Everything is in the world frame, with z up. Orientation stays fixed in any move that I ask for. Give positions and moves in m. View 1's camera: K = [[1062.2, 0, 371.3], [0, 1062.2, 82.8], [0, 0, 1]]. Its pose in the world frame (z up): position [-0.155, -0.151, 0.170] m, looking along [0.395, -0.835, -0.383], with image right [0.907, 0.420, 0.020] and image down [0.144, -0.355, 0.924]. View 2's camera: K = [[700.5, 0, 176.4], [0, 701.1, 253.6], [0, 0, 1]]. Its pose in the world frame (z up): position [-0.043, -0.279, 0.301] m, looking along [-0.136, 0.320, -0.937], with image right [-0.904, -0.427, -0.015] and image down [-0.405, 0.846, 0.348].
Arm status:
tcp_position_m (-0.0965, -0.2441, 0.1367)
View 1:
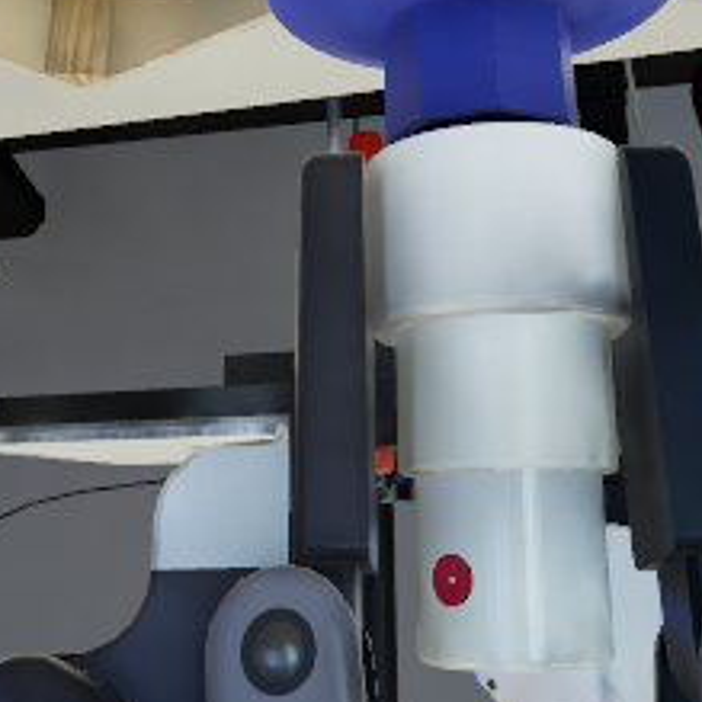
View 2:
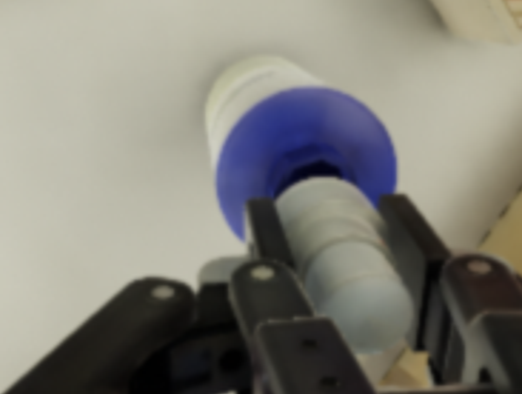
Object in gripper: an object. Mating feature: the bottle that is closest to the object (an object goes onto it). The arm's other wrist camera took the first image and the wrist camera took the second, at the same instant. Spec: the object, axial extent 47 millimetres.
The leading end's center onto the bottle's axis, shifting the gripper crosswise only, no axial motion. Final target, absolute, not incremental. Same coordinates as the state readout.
(-0.0934, -0.2504, 0.1367)
